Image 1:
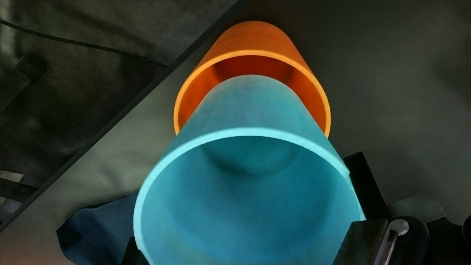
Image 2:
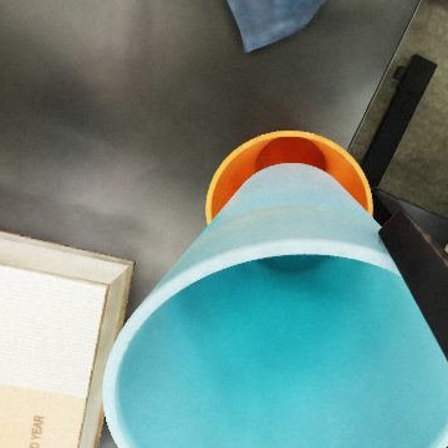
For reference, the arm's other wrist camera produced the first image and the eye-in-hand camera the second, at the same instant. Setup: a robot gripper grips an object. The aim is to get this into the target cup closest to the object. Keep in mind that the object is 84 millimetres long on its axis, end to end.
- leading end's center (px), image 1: [251, 127]
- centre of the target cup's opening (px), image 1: [251, 124]
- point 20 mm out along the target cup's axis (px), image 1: [250, 145]
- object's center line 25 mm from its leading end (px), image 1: [250, 151]
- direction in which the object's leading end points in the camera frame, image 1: [0.04, -0.44, 0.90]
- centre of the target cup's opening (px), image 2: [290, 213]
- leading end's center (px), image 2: [291, 219]
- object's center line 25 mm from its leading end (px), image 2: [292, 249]
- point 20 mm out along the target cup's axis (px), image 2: [290, 232]
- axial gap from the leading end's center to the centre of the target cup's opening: 4.4 mm
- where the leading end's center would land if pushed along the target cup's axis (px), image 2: [291, 215]
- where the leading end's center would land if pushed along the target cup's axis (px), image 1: [251, 122]

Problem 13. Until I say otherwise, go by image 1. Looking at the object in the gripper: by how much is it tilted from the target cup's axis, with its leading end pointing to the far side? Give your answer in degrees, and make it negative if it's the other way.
5

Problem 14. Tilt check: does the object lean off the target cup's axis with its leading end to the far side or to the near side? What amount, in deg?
5° to the far side

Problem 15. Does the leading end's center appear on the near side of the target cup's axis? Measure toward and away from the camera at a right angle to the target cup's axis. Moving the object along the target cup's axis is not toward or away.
yes

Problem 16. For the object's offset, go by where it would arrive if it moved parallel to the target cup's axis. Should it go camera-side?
No.

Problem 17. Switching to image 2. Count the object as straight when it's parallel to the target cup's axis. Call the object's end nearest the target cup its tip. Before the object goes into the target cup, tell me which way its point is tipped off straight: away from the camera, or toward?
Toward

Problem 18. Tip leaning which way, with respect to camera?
Toward the camera.

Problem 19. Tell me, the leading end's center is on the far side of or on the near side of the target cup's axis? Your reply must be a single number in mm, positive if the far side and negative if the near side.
0.9

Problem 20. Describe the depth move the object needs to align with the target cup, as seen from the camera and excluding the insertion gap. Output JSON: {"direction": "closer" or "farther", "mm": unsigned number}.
{"direction": "closer", "mm": 0.9}
